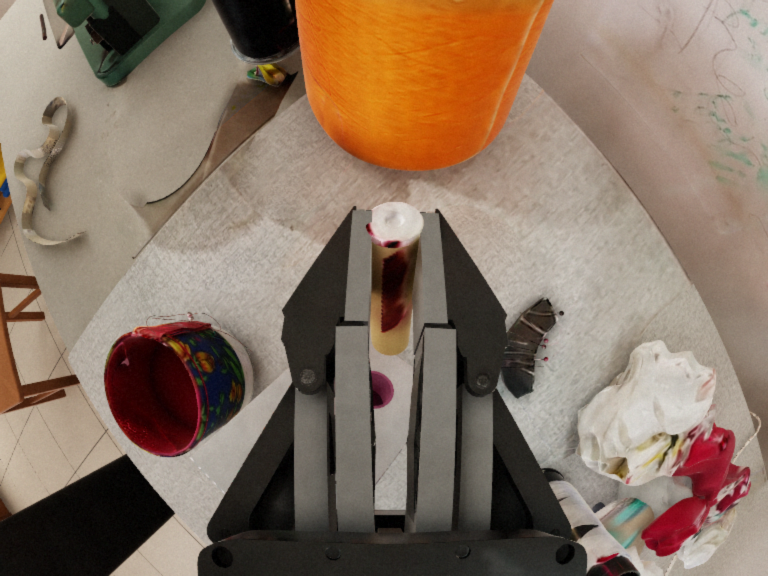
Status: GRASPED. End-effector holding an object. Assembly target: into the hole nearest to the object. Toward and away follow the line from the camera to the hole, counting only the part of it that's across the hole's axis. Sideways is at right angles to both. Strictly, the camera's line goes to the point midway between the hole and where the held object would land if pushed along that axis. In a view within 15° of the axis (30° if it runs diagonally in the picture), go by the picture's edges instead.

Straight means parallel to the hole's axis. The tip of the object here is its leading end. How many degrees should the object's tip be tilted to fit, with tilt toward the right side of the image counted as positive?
-10°
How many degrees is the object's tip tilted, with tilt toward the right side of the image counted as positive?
10°
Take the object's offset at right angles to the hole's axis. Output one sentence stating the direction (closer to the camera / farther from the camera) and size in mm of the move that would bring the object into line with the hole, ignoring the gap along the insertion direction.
Move it 7.5 mm closer to the camera.
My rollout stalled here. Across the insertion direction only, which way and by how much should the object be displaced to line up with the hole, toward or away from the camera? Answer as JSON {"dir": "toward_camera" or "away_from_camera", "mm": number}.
{"dir": "toward_camera", "mm": 7.5}
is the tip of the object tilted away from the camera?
yes
